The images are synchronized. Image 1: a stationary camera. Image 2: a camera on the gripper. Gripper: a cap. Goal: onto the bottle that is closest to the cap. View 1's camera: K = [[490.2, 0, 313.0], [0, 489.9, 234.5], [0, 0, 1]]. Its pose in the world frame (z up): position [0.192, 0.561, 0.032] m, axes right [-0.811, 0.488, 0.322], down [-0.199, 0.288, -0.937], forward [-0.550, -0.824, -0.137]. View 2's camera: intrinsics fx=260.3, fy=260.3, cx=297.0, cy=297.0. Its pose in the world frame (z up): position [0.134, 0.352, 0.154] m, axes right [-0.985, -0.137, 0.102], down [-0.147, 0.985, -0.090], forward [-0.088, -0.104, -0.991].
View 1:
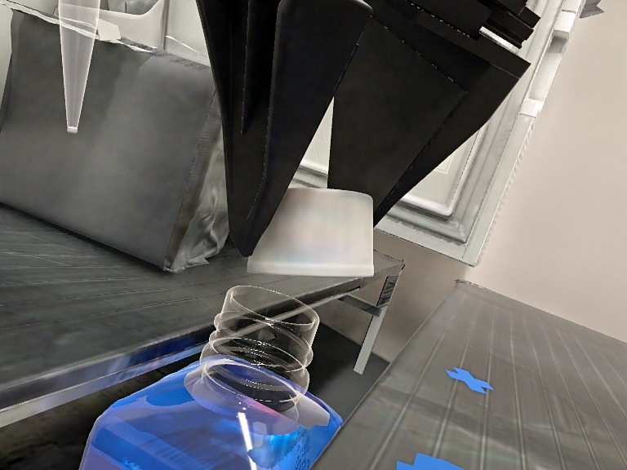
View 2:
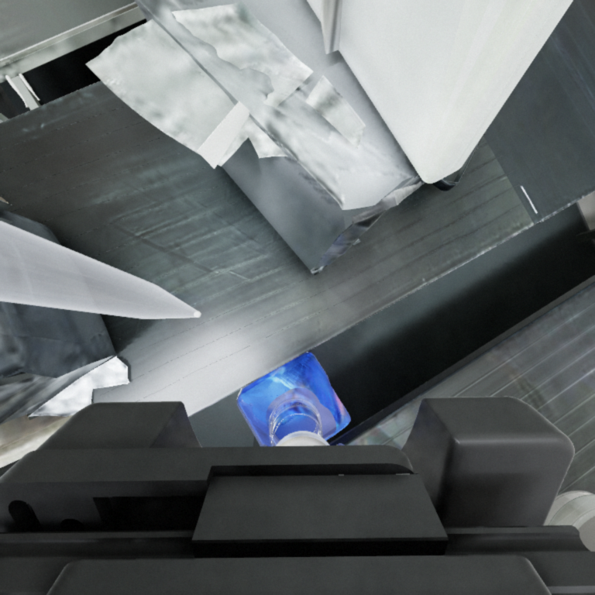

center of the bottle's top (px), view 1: [274, 303]
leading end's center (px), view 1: [310, 273]
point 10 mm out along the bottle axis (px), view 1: [283, 276]
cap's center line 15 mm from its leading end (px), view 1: [311, 227]
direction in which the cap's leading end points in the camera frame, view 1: [-0.04, 1.00, -0.03]
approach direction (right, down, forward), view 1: [-0.32, 0.94, 0.14]
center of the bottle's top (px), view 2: [297, 439]
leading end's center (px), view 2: [303, 470]
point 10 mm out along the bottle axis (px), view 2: [299, 447]
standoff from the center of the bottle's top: 15.3 mm
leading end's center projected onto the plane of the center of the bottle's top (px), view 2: [300, 456]
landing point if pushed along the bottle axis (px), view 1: [295, 317]
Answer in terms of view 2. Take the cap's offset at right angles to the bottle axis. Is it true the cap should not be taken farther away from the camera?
Yes
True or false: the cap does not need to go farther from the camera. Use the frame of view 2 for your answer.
True
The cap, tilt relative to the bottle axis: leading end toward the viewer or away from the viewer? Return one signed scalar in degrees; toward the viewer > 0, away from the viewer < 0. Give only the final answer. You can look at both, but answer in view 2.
-19
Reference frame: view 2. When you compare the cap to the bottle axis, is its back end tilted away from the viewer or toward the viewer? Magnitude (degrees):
toward, 19°
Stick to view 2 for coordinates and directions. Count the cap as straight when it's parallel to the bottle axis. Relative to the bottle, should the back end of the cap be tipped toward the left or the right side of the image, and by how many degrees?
Toward the right side, 2 degrees
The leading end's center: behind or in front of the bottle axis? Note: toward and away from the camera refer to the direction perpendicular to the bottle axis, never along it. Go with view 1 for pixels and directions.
in front
